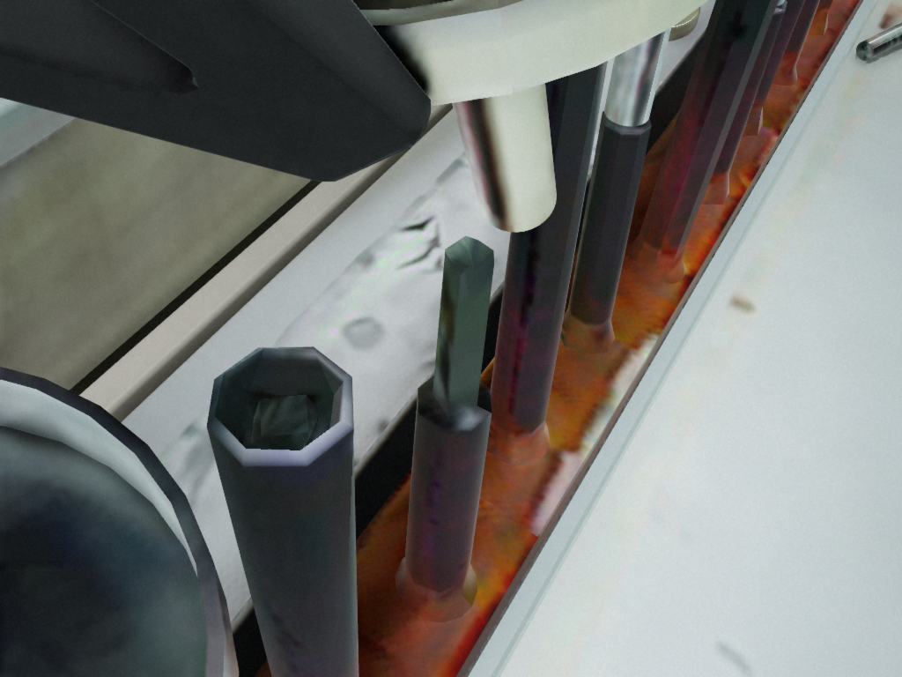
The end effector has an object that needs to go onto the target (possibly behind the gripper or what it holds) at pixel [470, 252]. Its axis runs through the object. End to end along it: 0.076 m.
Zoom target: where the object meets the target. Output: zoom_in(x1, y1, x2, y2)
zoom_in(400, 40, 710, 350)
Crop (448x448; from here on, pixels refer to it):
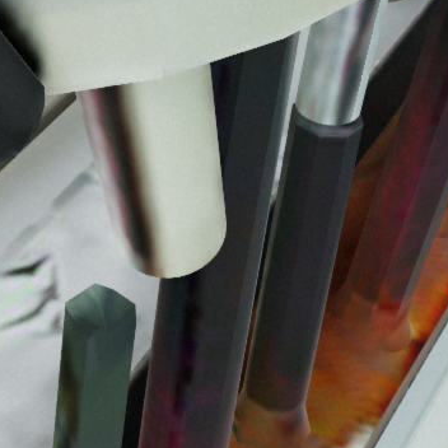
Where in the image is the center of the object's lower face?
[169, 228]
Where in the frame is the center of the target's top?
[101, 307]
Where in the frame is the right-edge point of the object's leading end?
[226, 229]
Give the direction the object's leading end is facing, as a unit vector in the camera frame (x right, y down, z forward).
[0.17, 0.37, 0.91]
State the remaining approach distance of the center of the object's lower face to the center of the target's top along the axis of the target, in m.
0.013 m
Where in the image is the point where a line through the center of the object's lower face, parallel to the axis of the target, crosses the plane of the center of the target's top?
[157, 310]
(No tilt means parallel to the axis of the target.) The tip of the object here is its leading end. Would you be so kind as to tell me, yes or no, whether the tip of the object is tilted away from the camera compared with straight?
Yes
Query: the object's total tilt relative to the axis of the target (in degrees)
22°
